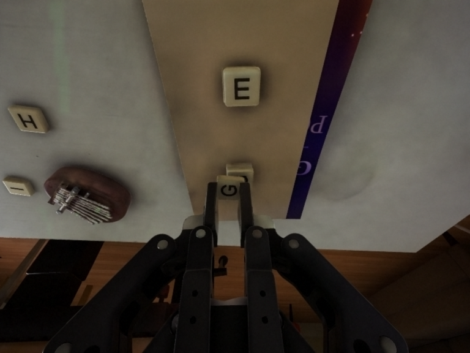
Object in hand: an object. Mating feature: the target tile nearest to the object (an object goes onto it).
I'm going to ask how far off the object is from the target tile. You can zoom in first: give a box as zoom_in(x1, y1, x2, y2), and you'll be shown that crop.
zoom_in(160, 110, 260, 210)
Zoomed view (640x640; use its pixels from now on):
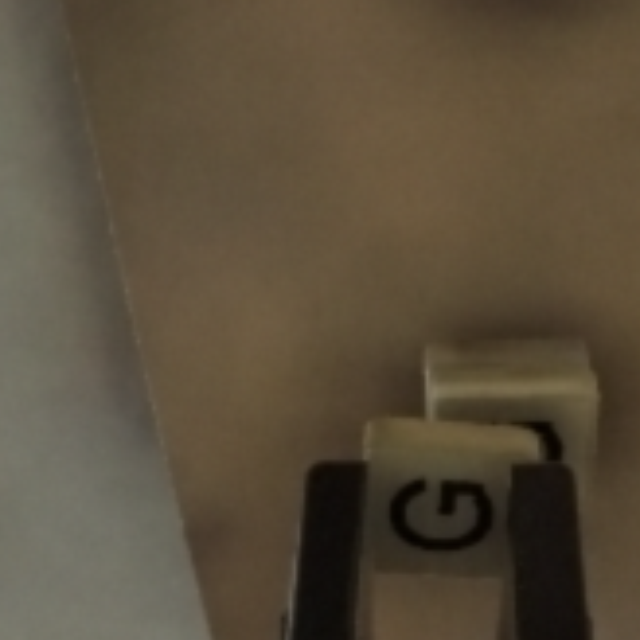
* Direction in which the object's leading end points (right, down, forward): [-0.02, -0.58, 0.81]
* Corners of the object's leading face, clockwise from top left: (366, 413), (539, 426), (518, 556), (356, 546)
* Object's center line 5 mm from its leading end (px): (445, 516)
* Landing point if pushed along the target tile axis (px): (445, 454)

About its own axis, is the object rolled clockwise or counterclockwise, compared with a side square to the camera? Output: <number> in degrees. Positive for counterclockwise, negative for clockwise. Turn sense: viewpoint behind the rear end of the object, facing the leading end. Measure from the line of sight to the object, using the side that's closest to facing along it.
-5.5

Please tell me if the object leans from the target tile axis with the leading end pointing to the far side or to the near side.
Far side

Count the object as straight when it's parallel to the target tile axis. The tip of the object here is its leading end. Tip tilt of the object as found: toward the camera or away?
As found, the tip is tilted 6.4° away from the camera.
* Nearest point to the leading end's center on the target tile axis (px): (517, 490)
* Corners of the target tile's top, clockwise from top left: (430, 397), (601, 393), (592, 512), (435, 515)
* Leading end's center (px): (445, 488)

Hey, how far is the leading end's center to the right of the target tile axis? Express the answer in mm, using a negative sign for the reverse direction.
-8.2

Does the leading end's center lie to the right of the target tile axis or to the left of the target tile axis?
Left

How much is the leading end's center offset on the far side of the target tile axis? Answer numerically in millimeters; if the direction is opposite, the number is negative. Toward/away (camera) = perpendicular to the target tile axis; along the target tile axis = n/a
-0.8
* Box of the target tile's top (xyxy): [430, 393, 601, 515]

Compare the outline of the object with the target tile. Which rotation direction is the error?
Clockwise

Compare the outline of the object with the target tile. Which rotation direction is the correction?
Counterclockwise
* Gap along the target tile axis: 5.6 mm
